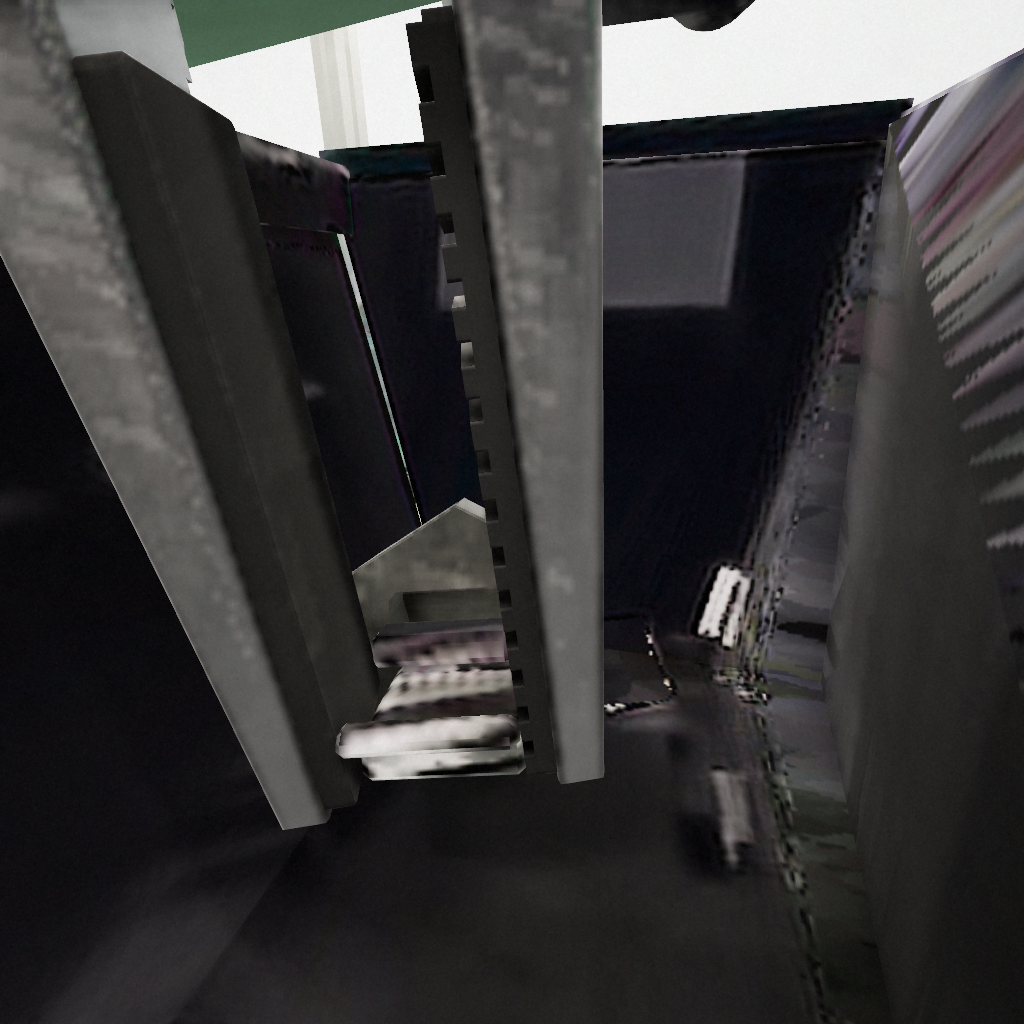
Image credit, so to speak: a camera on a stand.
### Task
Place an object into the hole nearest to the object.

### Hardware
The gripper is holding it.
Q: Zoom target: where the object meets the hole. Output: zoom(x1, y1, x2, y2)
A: zoom(350, 530, 620, 800)
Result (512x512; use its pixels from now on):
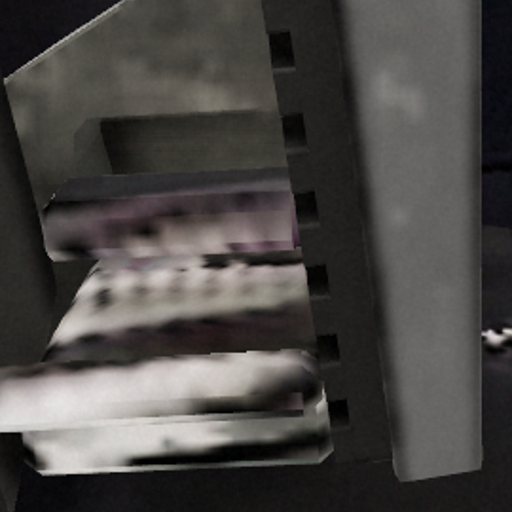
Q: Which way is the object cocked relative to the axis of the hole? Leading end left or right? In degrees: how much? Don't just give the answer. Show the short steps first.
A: Leading end at (198, 243)
20 mm back along its center line: (159, 363)
If it were straight, that would be at (179, 348)
The difference has a component of 20.3 px left
At about 17.82 px/mm, that's 20.3 / 17.82 = 1.1 mm
Its tail end leans asin(1.1 / 20) = 3° that way, so its leading end points right
Answer: right, 3°
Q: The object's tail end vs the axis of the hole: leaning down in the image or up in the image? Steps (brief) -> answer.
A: Leading end at (198, 243)
20 mm back along its center line: (159, 363)
If it were straight, that would be at (179, 348)
The difference has a component of 15.5 px down in the image
At about 17.39 px/mm, that's 15.5 / 17.39 = 0.9 mm
Its tail end leans asin(0.9 / 20) = 3° that way, so its leading end points up in the image
Answer: down
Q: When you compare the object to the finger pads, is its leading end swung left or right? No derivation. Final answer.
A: right
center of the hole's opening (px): (214, 200)
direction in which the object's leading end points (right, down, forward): [0.02, -0.10, 0.99]
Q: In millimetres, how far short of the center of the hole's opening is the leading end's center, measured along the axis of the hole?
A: Unclear from nearly end-on: roughly 3 to 14 mm. A look from the side would help.
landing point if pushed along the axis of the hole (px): (206, 200)
